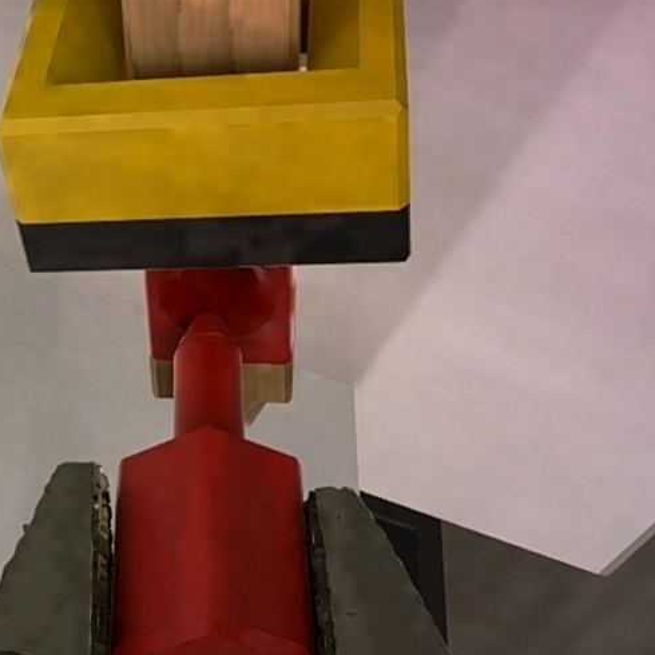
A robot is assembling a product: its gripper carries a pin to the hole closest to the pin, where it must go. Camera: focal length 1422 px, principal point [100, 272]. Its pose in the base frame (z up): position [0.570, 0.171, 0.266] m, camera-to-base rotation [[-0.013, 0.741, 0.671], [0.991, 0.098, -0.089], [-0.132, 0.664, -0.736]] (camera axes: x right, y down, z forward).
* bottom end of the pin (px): [207, 322]
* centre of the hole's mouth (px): [217, 295]
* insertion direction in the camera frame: [0.13, -0.66, 0.74]
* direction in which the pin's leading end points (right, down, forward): [0.05, -0.68, 0.73]
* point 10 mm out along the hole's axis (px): [210, 362]
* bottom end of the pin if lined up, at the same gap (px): [216, 310]
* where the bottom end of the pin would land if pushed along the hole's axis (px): [209, 308]
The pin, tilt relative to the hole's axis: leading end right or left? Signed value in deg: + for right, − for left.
-4.9
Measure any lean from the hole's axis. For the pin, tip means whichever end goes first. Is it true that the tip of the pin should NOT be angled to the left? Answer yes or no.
yes
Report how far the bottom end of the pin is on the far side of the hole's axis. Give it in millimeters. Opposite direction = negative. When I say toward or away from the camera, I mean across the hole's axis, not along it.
2.0
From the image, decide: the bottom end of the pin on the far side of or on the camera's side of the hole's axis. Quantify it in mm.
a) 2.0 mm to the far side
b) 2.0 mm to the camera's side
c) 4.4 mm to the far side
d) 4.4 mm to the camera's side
a
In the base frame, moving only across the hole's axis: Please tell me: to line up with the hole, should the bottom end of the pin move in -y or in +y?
+y
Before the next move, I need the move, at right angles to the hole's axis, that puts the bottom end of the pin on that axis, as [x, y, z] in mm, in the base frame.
[-2.0, 0.8, 0.0]
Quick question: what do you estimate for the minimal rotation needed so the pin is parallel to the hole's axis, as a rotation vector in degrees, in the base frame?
[5, -1, 0]
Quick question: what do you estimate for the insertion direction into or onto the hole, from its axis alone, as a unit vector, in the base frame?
[0.00, 0.00, -1.00]
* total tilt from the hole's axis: 4.9°
